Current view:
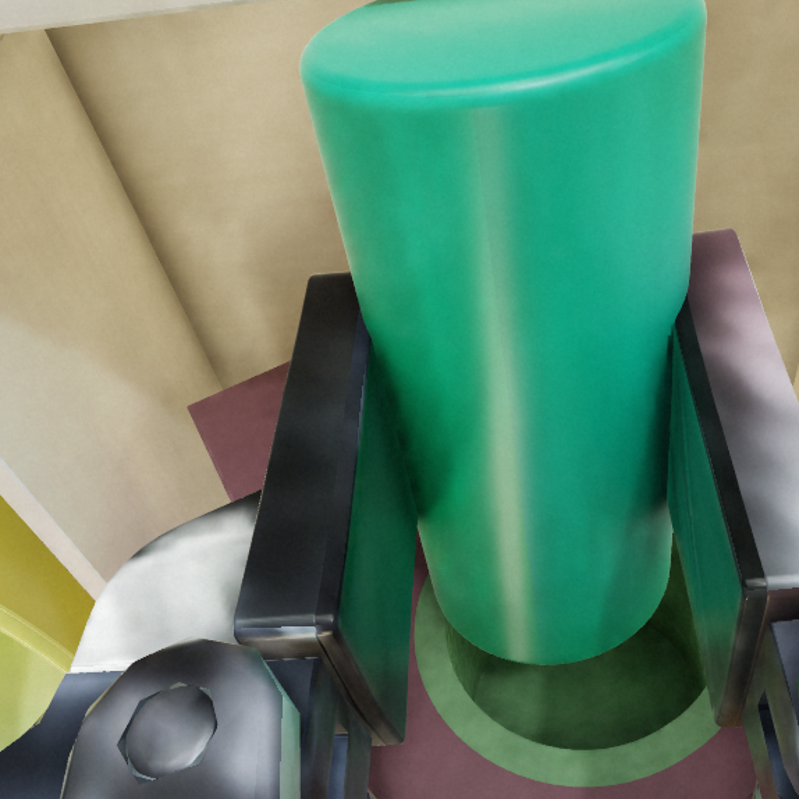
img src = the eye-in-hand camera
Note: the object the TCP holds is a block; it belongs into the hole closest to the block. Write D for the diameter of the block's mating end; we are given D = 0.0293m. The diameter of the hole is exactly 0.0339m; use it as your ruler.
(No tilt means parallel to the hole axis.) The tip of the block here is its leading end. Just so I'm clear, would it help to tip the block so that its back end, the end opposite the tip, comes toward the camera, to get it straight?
Yes
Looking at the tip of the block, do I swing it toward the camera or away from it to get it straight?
Away
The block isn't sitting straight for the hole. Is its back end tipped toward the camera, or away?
Away
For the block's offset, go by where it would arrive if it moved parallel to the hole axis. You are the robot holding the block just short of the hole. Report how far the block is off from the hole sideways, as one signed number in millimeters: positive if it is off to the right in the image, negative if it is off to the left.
-3.4 mm
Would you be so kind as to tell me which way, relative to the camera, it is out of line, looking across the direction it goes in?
Away from the camera
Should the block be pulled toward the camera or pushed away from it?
pulled
